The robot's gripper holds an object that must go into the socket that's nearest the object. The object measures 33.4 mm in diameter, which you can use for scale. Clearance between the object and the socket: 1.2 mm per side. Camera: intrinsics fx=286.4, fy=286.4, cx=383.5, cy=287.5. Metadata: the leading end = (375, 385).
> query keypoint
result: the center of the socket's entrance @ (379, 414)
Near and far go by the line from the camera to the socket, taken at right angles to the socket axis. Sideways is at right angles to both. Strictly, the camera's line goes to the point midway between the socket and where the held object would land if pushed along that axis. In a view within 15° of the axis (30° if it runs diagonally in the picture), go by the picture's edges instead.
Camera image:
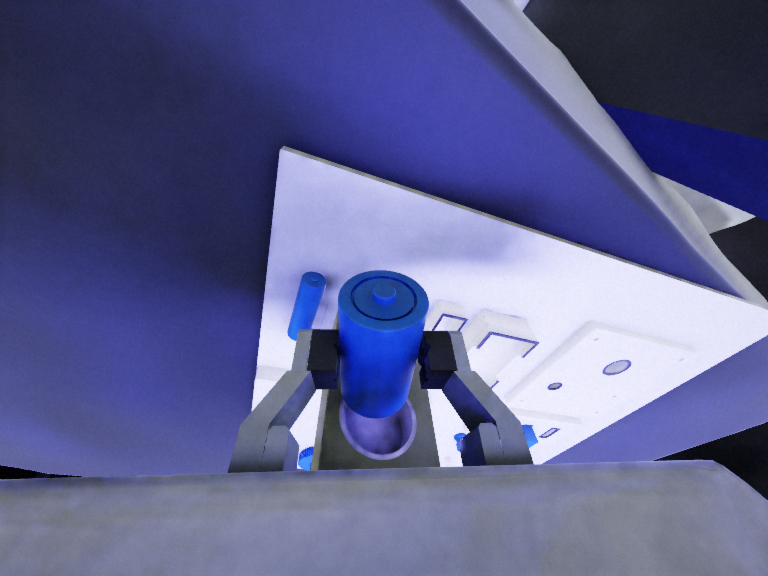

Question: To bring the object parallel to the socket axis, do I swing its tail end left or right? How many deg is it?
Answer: 11° right

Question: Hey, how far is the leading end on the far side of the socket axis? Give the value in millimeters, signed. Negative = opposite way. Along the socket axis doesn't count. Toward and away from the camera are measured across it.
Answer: +5.0

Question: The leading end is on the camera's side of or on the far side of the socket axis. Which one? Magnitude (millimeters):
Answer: 5.0 mm to the far side

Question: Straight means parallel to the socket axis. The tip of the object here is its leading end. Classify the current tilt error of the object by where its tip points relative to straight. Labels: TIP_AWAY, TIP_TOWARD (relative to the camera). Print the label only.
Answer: TIP_AWAY
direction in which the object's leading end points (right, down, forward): [-0.08, 0.77, 0.63]
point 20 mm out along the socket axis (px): (391, 393)

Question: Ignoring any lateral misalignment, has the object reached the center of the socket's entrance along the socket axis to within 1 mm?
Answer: no
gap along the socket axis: 11.6 mm
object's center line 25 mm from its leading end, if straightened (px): (390, 354)
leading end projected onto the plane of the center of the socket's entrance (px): (368, 397)
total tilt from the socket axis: 13°
